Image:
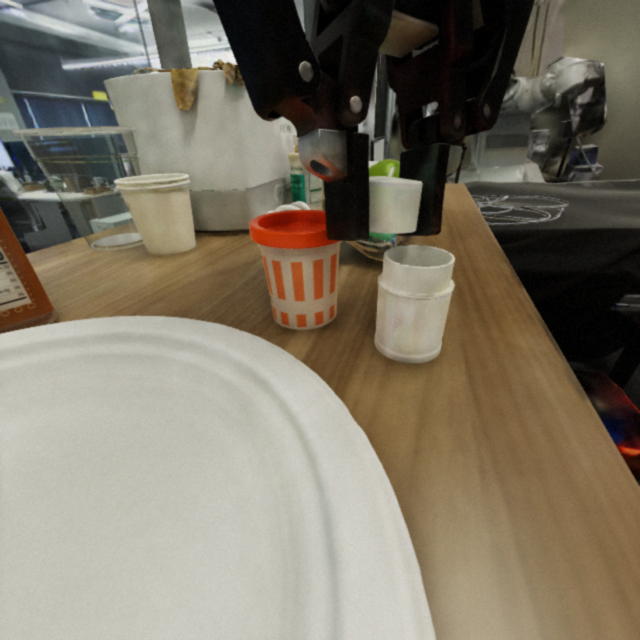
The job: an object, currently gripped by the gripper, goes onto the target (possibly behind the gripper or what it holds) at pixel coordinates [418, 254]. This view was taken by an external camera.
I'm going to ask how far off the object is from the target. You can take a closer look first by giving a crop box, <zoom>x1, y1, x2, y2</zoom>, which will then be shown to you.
<zoom>220, 80, 480, 340</zoom>
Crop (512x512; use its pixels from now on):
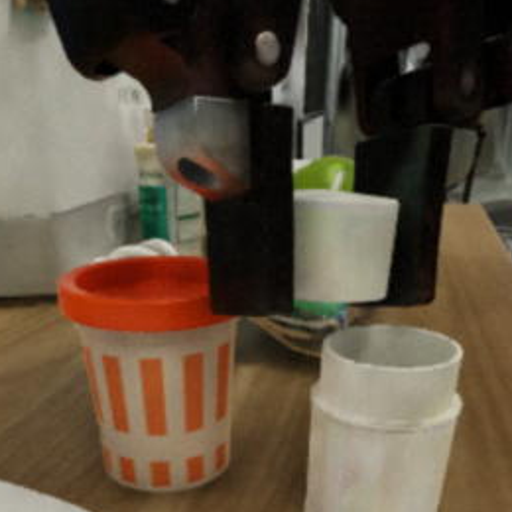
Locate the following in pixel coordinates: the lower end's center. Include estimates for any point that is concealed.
(311, 291)
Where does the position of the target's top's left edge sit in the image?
(321, 341)
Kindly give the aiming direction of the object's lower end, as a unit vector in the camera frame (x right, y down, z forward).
[-0.04, 0.91, 0.41]
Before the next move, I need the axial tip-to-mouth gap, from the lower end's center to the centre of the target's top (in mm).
9.7 mm
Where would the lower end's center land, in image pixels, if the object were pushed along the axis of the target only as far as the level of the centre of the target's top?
(309, 333)
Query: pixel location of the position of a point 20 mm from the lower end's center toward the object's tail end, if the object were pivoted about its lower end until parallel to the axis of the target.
(316, 195)
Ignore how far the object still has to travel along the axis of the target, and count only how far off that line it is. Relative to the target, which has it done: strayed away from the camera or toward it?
away
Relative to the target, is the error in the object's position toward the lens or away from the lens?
Away from the lens
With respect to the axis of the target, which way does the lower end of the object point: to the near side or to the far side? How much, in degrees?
Near side, 7°
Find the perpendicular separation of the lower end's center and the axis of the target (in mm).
19.2 mm
